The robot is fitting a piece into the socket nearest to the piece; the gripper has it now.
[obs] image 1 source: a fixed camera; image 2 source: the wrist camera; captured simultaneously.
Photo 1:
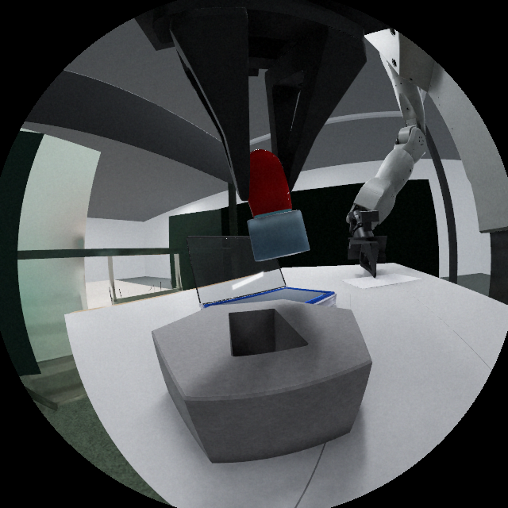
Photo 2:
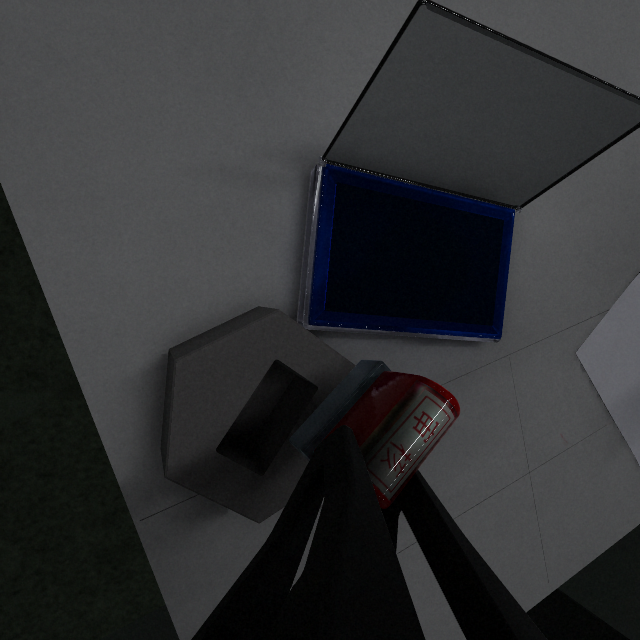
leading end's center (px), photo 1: [279, 257]
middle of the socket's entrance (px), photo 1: [259, 326]
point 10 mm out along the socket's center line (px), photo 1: [257, 304]
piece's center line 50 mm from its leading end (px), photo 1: [260, 172]
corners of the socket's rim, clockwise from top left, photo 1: [228, 312], [274, 308], [309, 344], [231, 357]
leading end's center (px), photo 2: [345, 417]
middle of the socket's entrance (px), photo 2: [269, 417]
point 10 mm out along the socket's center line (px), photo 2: [275, 424]
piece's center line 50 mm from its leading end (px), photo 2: [410, 443]
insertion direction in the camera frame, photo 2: [-0.40, -0.07, 0.92]
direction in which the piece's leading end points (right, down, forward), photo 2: [-0.33, 0.07, 0.94]
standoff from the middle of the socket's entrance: 0.029 m
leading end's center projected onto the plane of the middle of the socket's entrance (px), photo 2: [317, 400]
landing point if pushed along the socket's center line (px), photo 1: [281, 310]
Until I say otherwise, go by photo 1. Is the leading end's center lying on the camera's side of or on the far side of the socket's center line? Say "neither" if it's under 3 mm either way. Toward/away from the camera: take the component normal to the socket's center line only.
far side
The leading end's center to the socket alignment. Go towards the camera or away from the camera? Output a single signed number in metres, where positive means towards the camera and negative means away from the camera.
0.021
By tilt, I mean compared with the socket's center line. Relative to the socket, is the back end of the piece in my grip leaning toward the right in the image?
No
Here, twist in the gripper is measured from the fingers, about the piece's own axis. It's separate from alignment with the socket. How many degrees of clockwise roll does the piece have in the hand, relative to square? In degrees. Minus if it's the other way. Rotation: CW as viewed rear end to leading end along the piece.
13
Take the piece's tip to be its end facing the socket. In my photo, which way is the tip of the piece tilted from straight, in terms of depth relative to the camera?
Toward the camera
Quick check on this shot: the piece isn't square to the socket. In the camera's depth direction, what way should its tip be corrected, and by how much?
Away from the camera, 2°
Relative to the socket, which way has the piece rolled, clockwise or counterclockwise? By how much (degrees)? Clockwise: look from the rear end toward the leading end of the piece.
clockwise, 13°
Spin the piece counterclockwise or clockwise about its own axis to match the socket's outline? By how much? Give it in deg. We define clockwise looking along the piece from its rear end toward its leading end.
counterclockwise, 13°
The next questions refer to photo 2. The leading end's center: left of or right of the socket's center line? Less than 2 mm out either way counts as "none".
right
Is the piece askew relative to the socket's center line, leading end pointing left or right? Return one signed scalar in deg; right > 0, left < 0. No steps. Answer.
4
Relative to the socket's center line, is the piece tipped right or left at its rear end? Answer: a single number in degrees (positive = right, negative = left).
-4
